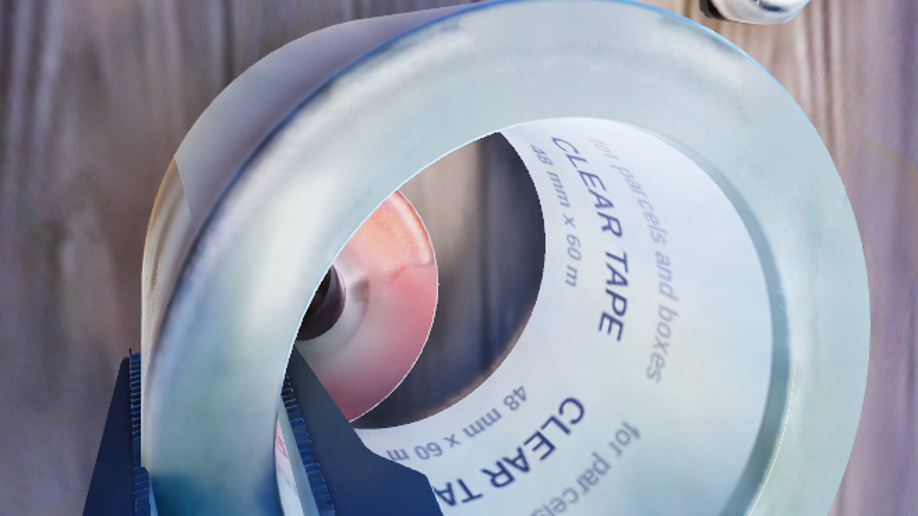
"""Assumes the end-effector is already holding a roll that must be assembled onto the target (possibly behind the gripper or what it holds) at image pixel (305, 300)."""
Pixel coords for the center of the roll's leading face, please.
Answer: [392, 263]
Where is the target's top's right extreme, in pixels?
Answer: [440, 289]
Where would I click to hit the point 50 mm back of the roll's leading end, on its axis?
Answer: [506, 360]
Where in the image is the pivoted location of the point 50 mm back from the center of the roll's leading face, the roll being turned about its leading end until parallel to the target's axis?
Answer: [503, 356]
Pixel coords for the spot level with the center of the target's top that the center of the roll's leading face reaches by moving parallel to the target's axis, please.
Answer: [389, 260]
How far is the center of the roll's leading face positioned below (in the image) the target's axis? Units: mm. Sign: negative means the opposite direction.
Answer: -8.1
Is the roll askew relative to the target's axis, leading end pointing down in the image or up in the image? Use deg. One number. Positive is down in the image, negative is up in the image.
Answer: -1
